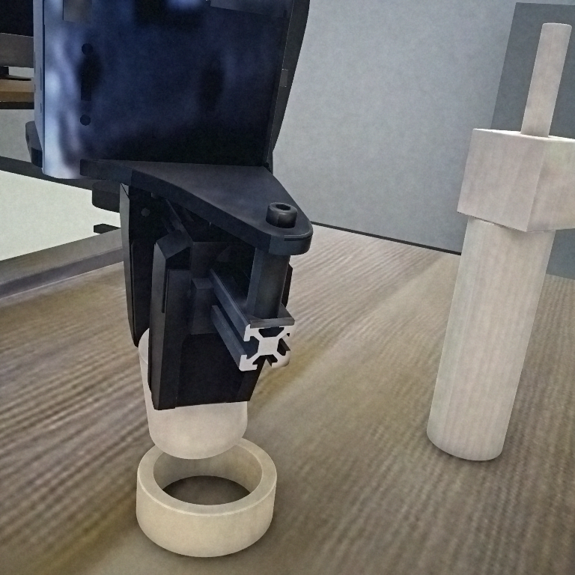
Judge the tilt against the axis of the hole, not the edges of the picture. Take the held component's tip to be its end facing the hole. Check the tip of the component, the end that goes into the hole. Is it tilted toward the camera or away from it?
Away from it
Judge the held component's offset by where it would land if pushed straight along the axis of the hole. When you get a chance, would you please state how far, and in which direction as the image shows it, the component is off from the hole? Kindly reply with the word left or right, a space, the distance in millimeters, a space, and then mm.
left 3.8 mm
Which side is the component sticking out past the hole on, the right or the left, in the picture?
left
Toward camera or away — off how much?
3.8 mm away from the camera.
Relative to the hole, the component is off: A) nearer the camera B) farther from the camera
B
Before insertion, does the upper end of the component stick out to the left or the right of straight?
left
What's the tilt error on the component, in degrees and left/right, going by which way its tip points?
6° right
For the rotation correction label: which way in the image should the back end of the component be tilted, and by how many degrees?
Right, 6°
